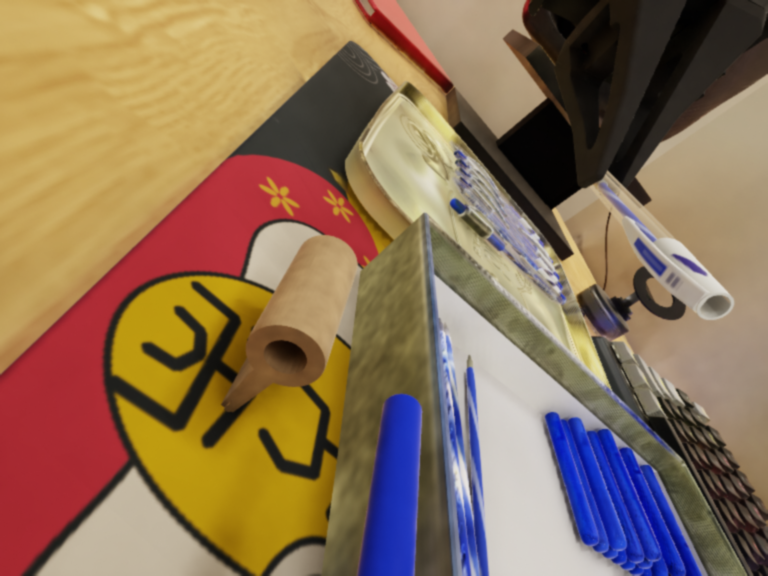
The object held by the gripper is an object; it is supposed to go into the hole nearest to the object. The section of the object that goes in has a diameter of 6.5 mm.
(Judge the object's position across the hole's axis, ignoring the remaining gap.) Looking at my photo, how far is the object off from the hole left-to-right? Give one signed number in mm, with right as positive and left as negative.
+22 mm
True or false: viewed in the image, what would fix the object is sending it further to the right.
False
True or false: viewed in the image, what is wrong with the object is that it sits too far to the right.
True
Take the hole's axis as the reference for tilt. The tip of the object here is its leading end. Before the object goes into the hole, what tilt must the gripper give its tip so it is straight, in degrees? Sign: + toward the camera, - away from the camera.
+4°
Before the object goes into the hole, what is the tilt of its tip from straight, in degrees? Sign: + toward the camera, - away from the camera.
-4°
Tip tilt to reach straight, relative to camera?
4° toward the camera.
